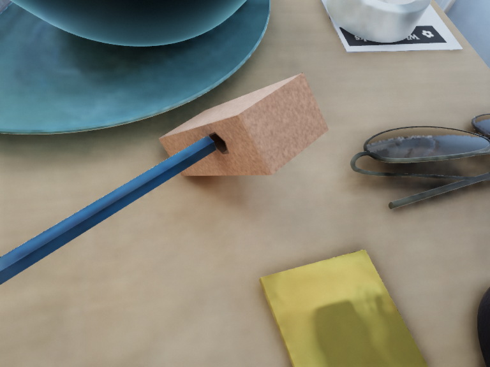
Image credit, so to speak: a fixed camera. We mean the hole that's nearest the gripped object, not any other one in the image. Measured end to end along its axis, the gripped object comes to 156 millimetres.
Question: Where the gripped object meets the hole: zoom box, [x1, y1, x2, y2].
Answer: [150, 90, 250, 190]
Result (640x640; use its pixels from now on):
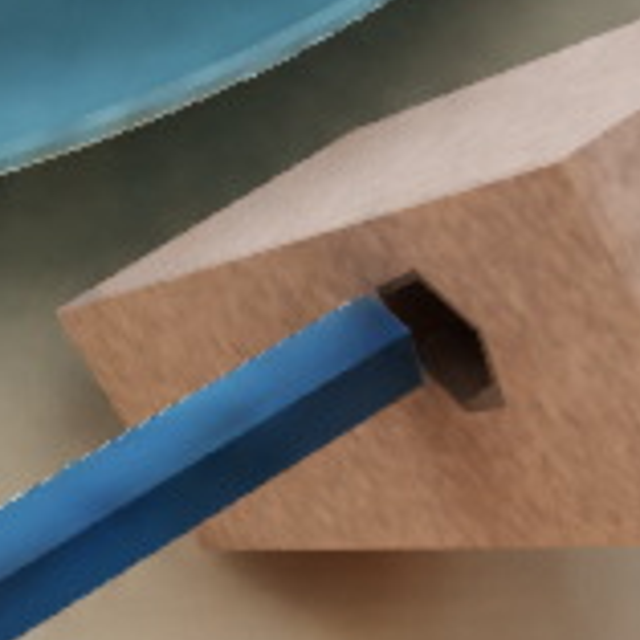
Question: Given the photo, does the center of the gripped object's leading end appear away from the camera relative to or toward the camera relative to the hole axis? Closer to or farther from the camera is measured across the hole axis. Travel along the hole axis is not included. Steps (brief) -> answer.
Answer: Leading end at (386, 338), hole at (442, 342)
Gap along the axis ≈ 0.4 mm
Pushed straight in, it lands at (392, 334)
Its miss has a component of 37.1 px away from the camera
Scale that way ≈ 7.25 px/mm
Offset = 37.1 / 7.25 = 5.1 mm
Final answer: Away
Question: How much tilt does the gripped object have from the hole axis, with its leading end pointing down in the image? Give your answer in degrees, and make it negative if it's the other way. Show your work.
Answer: Leading end at (386, 338)
20 mm back along its center line: (114, 503)
If it were straight, that would be at (115, 518)
The difference has a component of 12.5 px up in the image
At about 18.21 px/mm, that's 12.5 / 18.21 = 0.7 mm
Its rear end leans asin(0.7 / 20) = 2° that way, so its leading end points down in the image
Final answer: +2
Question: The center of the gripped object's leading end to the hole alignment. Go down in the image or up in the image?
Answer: Down
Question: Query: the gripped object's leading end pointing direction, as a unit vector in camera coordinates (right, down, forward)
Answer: [0.71, -0.51, 0.49]
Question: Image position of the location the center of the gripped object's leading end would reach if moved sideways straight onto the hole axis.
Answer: (436, 346)
